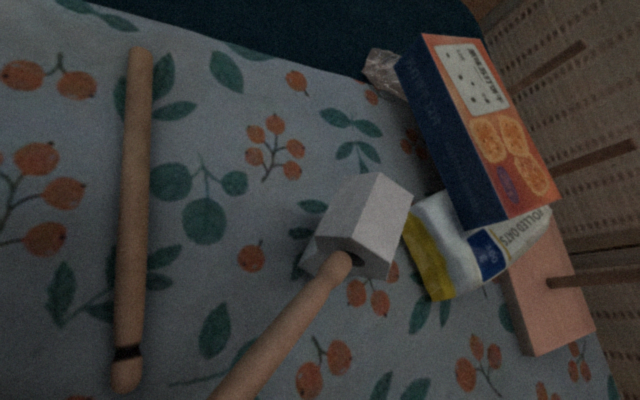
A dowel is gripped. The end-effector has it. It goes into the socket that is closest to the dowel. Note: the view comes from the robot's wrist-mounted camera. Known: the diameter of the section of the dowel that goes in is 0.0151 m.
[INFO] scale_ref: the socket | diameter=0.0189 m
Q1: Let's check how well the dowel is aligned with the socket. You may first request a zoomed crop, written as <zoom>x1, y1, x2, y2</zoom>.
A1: <zoom>260, 190, 410, 340</zoom>
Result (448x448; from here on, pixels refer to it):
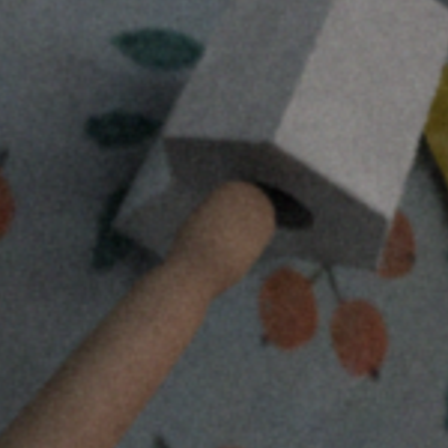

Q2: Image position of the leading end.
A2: (259, 191)

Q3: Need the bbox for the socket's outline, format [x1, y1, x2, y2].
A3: [229, 180, 313, 230]

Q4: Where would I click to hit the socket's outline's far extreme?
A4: (263, 221)

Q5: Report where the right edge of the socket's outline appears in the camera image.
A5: (312, 224)

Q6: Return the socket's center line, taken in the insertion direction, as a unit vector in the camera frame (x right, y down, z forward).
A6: [0.41, -0.75, 0.51]

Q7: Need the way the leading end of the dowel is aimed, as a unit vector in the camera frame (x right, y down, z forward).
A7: [0.63, -0.65, 0.42]

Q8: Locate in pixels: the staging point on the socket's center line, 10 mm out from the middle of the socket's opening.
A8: (253, 247)

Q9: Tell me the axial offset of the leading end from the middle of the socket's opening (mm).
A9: 3.9 mm

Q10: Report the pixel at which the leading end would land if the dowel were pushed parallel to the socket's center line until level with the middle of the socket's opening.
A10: (266, 174)

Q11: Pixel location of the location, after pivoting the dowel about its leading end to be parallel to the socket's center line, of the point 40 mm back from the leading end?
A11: (174, 389)

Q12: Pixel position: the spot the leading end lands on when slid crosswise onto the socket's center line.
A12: (263, 221)

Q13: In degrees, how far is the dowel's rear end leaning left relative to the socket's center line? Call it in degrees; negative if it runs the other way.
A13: 14

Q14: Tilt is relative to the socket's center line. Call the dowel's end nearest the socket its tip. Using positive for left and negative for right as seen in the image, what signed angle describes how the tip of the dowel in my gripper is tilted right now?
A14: -14°

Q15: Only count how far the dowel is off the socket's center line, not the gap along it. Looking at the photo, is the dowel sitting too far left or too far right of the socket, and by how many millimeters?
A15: Too far left, 3.2 mm

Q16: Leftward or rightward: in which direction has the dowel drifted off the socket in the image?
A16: Leftward

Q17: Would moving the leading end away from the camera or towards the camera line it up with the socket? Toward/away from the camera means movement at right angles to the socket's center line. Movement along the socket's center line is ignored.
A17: away

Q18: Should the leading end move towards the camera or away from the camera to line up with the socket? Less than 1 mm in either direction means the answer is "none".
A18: away

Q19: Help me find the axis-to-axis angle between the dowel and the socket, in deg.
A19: 15 degrees

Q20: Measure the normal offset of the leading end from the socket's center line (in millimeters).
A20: 13.9 mm
